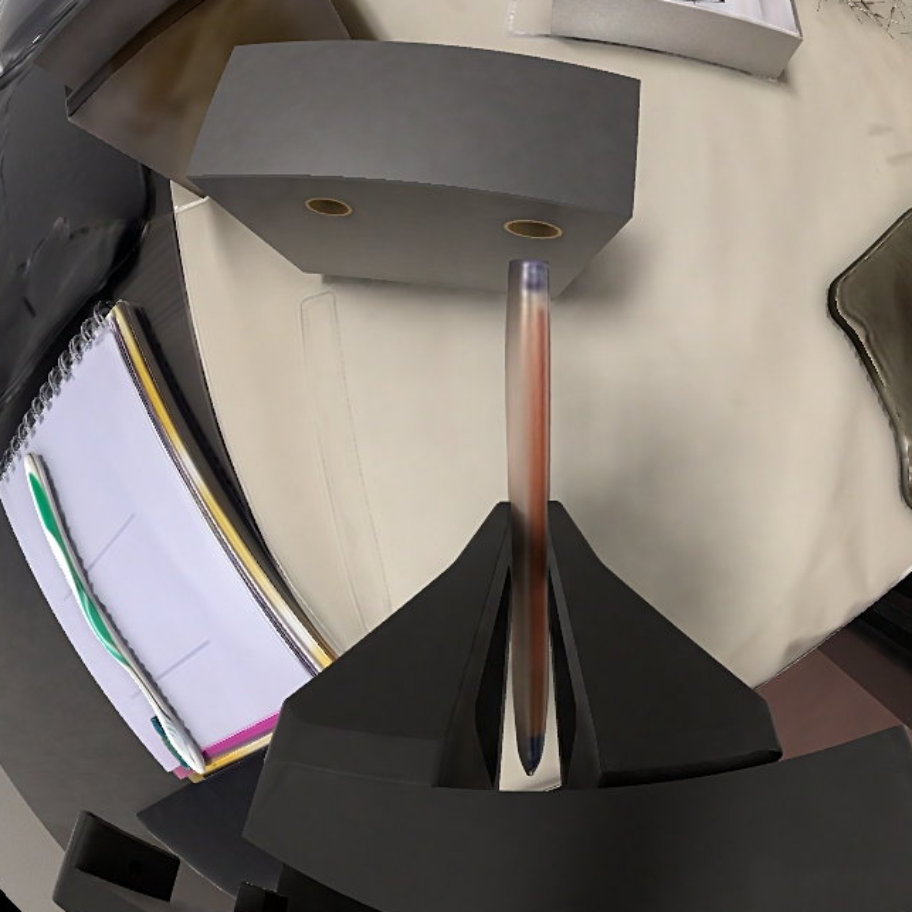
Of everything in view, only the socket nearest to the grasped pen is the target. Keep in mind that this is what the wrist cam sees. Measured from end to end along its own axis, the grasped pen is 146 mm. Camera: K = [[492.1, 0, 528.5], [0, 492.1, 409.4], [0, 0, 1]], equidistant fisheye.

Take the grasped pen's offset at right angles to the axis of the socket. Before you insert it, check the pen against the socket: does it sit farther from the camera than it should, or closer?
Farther
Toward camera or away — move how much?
1.5 mm toward the camera.
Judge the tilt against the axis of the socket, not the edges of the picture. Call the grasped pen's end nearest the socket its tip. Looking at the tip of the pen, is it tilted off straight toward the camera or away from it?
Toward
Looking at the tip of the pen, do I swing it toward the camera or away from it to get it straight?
Away
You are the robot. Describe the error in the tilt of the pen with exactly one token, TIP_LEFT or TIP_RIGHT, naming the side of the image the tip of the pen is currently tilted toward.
TIP_LEFT
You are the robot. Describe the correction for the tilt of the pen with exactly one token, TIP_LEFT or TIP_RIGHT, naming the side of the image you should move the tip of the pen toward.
TIP_RIGHT
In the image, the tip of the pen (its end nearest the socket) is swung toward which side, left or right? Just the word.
left
